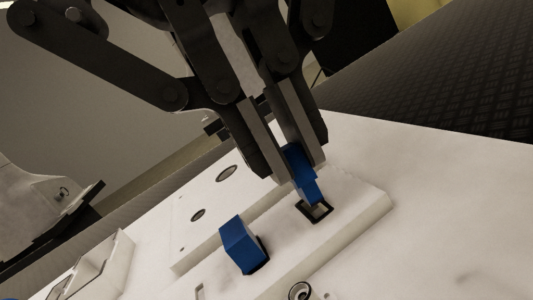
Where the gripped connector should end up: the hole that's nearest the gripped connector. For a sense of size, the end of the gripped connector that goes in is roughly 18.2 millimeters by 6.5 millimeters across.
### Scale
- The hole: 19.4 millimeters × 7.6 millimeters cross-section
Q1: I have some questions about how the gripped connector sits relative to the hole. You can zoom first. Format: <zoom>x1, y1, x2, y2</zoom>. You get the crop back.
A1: <zoom>250, 130, 390, 270</zoom>
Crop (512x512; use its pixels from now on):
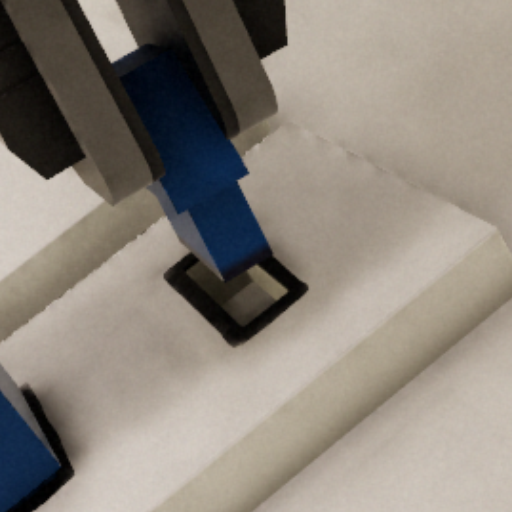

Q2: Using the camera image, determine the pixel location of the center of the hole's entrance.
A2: [232, 278]

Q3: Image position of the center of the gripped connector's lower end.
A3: [223, 247]

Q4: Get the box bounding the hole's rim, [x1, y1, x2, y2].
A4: [181, 235, 290, 328]

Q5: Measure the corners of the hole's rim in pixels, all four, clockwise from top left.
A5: [181, 269], [223, 235], [290, 289], [242, 328]

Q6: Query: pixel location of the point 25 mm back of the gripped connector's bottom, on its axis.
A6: [131, 67]

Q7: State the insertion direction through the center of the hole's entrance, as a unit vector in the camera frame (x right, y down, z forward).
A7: [0.53, 0.78, 0.33]

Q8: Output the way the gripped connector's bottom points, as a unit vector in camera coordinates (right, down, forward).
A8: [0.46, 0.87, 0.18]

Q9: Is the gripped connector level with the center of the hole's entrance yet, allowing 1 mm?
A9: No

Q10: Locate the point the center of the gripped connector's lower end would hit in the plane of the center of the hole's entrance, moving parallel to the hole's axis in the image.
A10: [259, 300]

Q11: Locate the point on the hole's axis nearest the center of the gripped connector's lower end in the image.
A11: [198, 228]

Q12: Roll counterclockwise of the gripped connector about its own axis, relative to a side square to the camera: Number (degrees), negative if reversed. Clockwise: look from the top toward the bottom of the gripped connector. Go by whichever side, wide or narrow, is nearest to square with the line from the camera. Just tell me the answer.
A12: +10

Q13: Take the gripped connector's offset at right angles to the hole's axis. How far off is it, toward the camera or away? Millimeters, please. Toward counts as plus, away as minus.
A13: +7.2 mm

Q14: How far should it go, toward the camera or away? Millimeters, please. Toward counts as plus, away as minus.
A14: -7.2 mm

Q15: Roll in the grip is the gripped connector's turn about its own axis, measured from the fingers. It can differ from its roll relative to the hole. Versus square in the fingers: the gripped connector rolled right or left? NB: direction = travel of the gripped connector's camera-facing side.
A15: Left

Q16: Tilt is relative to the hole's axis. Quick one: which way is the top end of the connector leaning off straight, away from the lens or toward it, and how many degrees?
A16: Away from the lens, 9°

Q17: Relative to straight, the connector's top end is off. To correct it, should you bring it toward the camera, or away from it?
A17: toward

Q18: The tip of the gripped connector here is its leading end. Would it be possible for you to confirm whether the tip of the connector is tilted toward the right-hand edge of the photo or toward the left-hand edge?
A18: It is tilted toward the left-hand edge.

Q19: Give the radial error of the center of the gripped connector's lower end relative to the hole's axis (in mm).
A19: 7.4 mm

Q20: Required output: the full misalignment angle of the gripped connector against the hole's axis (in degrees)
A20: 11 deg
